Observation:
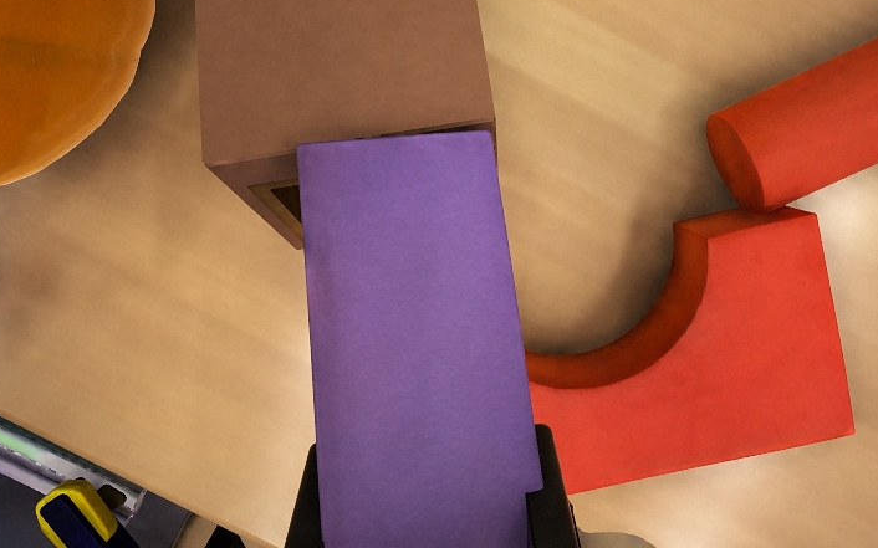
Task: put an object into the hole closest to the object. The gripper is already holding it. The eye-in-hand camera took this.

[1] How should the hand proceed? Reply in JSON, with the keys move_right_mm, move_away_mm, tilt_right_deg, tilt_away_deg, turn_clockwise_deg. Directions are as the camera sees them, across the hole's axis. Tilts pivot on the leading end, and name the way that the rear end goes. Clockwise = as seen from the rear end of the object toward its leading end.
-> {"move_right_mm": -5.8, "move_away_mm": 24.9, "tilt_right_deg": 0, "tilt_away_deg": 1, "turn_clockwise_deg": -11}

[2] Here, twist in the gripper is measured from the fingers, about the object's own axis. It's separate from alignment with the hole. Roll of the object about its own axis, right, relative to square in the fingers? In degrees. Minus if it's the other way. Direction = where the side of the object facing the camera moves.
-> +9

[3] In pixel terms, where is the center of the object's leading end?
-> (391, 174)

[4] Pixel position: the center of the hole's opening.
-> (369, 204)

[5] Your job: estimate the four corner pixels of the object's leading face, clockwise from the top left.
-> (295, 141), (492, 127), (465, 199), (309, 211)

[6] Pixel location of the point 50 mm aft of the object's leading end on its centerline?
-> (418, 416)

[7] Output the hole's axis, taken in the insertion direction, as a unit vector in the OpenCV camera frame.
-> [-0.12, -0.96, 0.27]

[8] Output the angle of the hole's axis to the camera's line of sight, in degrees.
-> 71 degrees

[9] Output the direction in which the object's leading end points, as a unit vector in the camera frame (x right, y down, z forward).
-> [-0.12, -0.95, 0.28]

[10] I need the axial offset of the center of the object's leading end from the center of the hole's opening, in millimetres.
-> 3 mm

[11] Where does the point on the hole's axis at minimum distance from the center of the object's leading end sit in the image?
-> (370, 214)

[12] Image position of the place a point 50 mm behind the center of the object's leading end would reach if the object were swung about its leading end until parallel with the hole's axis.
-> (420, 416)

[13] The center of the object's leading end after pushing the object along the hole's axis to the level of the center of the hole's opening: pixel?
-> (390, 162)

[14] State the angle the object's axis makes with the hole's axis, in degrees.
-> 1 degree
